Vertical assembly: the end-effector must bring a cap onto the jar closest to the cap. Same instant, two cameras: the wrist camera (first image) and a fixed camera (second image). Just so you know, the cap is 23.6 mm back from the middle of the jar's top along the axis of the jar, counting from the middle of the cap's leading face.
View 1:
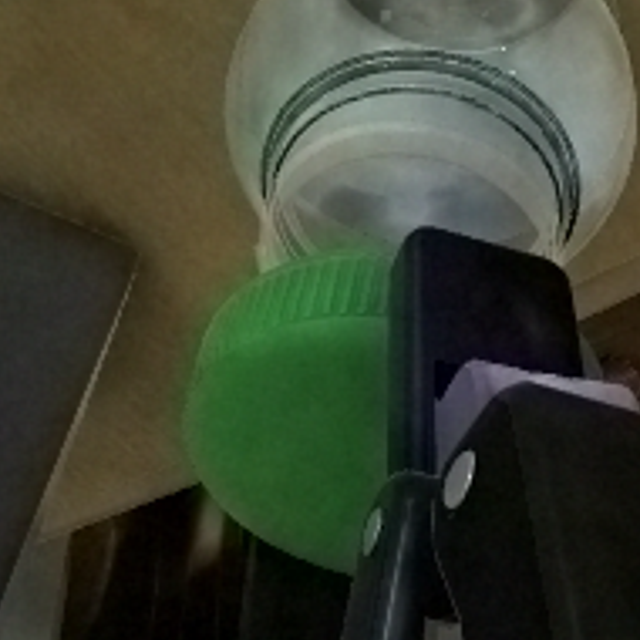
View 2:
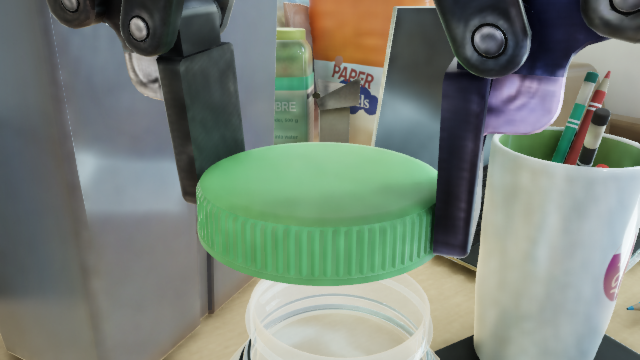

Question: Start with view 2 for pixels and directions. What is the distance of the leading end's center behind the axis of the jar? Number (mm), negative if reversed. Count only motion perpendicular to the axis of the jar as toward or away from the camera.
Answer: -1.5

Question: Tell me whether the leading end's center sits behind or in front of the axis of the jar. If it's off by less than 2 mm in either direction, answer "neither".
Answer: neither

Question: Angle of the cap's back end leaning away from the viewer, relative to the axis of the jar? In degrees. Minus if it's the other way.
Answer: 1

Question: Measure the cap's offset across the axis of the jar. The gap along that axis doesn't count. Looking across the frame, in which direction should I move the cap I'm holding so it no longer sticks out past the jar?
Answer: To the right.
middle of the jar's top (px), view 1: (406, 275)
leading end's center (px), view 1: (399, 407)
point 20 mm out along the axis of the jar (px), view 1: (391, 365)
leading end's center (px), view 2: (321, 219)
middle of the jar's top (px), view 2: (339, 297)
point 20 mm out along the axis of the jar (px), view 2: (341, 230)
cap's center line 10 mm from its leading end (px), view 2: (322, 181)
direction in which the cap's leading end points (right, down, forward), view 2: [-0.01, 0.94, 0.34]
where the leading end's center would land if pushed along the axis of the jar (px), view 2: (320, 300)
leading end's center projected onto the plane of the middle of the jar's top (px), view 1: (415, 298)

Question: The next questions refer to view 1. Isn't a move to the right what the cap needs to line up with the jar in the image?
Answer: No

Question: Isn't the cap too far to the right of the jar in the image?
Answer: Yes

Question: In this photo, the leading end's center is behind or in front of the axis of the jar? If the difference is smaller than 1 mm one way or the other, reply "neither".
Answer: behind

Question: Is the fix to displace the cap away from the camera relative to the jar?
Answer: No
